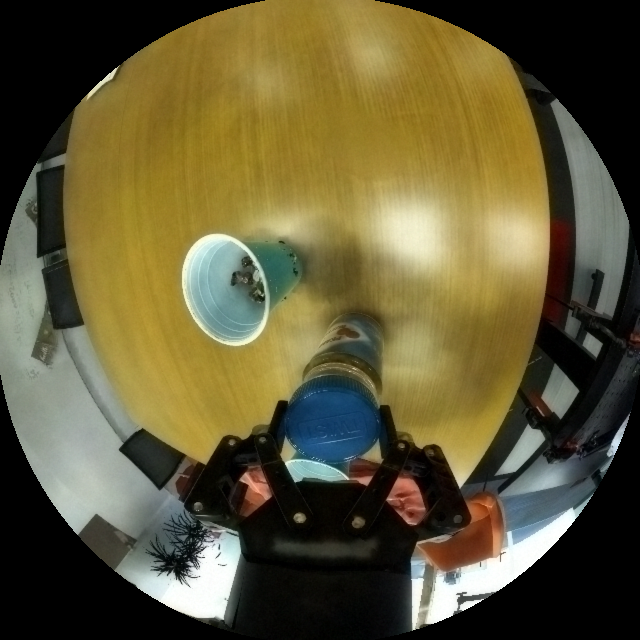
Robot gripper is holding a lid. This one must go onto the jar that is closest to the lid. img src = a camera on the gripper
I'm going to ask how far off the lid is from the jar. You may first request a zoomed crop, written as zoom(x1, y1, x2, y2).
zoom(220, 330, 380, 490)
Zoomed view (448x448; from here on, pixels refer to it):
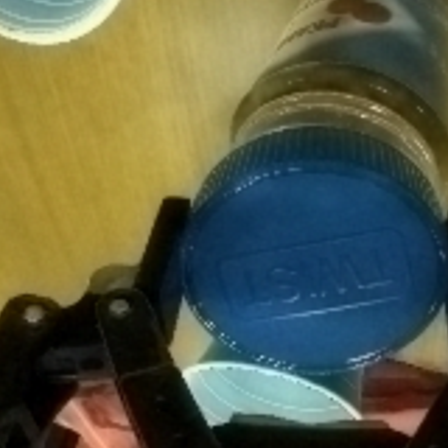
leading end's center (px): [315, 240]
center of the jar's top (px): [323, 209]
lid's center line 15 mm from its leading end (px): [314, 271]
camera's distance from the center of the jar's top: 19.0 cm
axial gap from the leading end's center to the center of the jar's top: 12.3 mm
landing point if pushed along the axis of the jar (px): [325, 211]
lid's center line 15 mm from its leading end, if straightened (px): [302, 279]
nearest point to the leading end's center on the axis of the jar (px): [314, 238]
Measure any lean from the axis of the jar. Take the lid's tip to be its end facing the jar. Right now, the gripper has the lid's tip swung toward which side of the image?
Left
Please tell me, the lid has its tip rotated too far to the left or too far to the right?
Too far to the left.
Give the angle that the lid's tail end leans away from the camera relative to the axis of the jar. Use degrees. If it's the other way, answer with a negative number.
-16.2
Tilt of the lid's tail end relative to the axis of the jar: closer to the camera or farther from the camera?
closer
